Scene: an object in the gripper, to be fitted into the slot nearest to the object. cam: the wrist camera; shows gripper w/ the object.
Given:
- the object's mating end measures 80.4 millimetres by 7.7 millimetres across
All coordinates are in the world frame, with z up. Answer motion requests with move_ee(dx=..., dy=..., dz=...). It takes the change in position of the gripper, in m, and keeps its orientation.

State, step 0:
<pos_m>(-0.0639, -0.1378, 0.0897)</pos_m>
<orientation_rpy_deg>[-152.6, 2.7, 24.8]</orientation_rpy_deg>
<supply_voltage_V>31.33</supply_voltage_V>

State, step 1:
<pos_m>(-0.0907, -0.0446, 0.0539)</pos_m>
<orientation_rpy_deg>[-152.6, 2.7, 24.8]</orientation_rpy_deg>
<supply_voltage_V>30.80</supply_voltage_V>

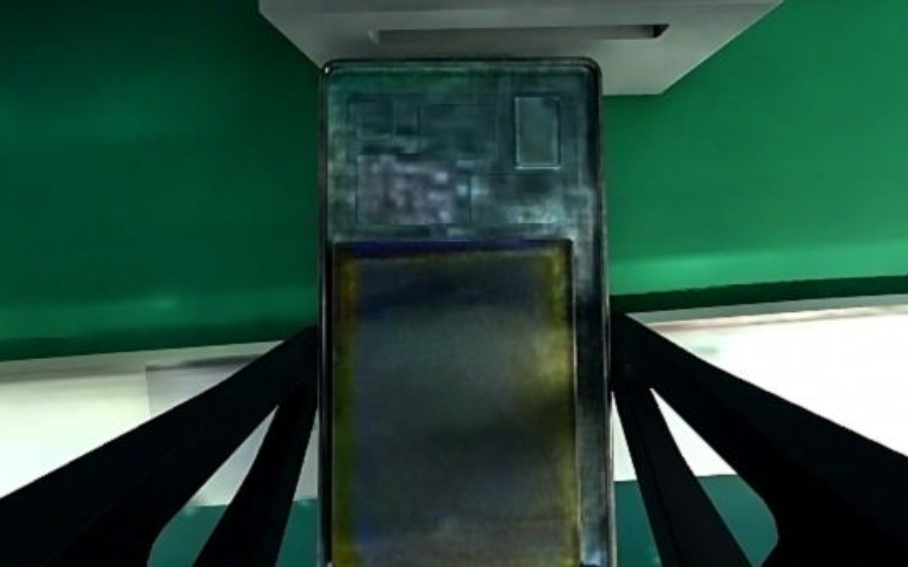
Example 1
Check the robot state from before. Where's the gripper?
(-0.0907, -0.0446, 0.0539)
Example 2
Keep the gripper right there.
move_ee(dx=0.0000, dy=0.0000, dz=0.0000)
